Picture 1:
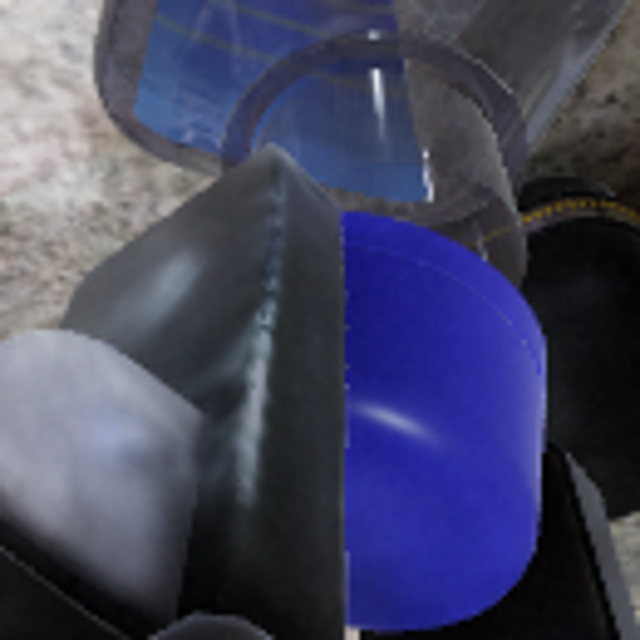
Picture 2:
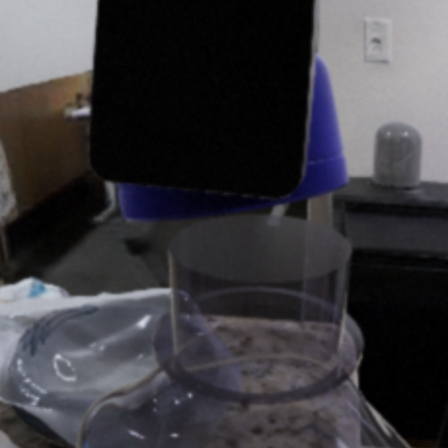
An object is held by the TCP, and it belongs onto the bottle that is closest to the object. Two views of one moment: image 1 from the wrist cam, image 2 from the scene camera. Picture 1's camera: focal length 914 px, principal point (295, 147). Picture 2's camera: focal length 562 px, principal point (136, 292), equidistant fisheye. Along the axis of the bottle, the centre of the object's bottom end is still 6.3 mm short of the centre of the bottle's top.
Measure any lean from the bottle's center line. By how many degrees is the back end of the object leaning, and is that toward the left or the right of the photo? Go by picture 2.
9°, toward the left.

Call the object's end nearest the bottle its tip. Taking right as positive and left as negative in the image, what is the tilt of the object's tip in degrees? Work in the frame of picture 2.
9°

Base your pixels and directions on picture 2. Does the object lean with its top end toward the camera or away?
away
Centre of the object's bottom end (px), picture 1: (362, 343)
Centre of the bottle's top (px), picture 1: (385, 271)
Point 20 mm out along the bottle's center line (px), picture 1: (408, 469)
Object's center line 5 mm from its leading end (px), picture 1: (351, 389)
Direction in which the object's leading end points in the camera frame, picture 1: [0.23, -0.59, 0.77]
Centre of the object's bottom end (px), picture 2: (235, 198)
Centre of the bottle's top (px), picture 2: (260, 243)
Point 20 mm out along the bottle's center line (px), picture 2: (259, 97)
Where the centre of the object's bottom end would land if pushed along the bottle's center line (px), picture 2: (236, 242)
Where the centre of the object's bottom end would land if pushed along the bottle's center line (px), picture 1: (358, 289)
